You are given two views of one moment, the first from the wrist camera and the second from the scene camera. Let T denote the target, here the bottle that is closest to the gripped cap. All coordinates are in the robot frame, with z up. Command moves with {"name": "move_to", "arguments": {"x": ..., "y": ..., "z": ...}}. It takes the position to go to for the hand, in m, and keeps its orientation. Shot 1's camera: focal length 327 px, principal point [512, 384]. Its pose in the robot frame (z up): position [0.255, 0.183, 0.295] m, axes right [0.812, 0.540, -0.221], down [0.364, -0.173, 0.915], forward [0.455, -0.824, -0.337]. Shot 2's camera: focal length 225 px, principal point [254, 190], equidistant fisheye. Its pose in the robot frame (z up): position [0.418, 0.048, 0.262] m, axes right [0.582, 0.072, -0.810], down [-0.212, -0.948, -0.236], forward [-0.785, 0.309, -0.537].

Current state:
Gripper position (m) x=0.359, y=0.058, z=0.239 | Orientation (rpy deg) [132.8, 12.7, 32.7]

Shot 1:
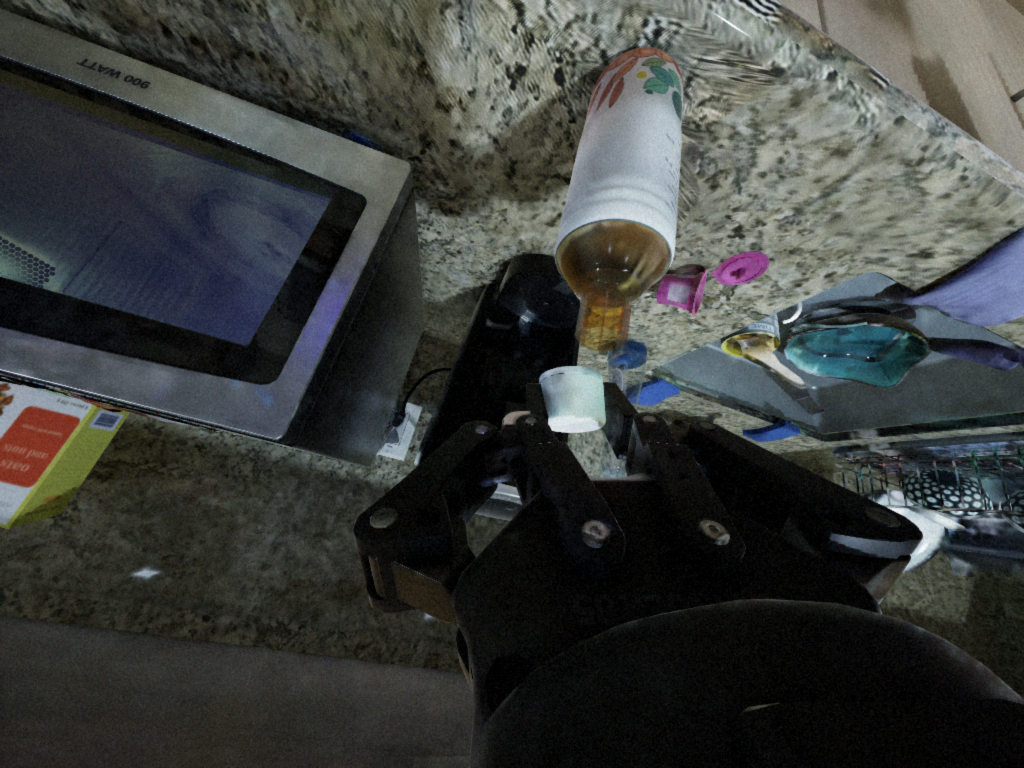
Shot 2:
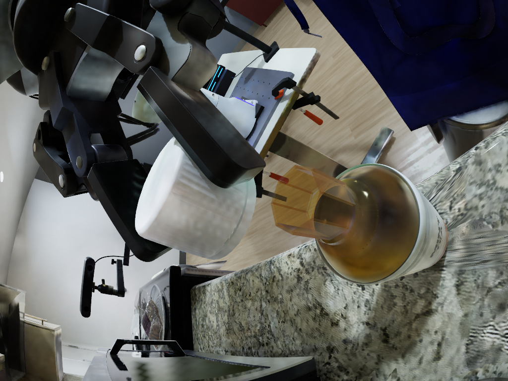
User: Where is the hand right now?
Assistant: x=0.359, y=0.058, z=0.239
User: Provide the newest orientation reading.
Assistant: [132.8, 12.7, 32.7]
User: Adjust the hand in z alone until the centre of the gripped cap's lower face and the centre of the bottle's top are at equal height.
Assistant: {"name": "move_to", "arguments": {"x": 0.359, "y": 0.058, "z": 0.215}}
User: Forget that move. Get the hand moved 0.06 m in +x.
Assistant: {"name": "move_to", "arguments": {"x": 0.419, "y": 0.058, "z": 0.239}}
